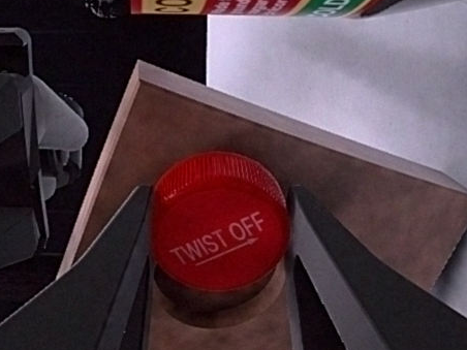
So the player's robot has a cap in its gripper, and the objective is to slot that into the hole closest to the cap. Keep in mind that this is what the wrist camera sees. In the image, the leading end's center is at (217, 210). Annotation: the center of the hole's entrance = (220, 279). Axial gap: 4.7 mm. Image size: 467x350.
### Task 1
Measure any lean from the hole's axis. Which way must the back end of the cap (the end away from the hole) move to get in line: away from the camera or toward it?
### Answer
Toward it
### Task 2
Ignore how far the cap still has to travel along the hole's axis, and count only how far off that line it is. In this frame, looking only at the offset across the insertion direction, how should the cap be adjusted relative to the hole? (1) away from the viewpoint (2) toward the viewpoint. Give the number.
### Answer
1
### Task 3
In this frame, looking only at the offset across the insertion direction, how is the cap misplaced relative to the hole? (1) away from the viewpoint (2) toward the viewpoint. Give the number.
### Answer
2
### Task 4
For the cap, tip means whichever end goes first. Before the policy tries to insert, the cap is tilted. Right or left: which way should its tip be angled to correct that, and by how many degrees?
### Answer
Left, 8 degrees
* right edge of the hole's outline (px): (285, 259)
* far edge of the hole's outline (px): (236, 325)
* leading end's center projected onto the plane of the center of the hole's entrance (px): (214, 201)
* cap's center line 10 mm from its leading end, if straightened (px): (225, 232)
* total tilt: 8°
